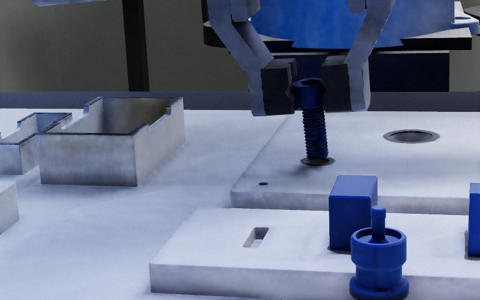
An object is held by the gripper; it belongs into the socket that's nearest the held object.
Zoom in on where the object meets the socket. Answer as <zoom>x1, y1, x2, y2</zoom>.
<zoom>250, 80, 370, 200</zoom>
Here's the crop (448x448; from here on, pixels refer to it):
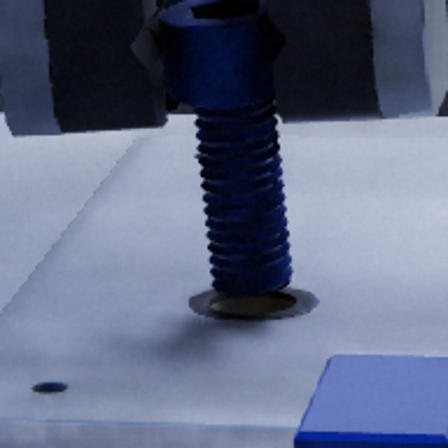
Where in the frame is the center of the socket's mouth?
x=252, y=302
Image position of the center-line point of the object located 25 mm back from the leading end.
x=227, y=38
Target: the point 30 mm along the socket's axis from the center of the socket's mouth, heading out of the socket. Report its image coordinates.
x=245, y=4
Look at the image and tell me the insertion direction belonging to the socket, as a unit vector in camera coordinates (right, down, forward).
[0.05, 0.96, 0.26]
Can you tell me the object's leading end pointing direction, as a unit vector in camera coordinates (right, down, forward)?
[0.12, 0.94, 0.33]
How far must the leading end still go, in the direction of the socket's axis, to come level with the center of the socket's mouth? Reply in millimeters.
3.0 mm
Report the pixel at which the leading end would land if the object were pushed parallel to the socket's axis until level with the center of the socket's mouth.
x=253, y=313
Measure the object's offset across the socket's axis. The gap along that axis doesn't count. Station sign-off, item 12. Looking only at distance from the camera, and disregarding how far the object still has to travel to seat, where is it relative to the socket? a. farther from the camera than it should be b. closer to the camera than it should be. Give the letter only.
b
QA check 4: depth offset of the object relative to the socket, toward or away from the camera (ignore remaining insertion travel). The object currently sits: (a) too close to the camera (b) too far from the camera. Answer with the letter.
a
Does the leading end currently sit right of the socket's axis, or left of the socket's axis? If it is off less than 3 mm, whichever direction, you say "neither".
neither
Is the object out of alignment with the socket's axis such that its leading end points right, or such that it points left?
right
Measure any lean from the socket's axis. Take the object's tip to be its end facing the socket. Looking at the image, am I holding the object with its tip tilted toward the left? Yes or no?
No
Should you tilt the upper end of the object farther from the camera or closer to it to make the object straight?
farther
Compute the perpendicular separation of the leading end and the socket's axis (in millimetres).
4.1 mm
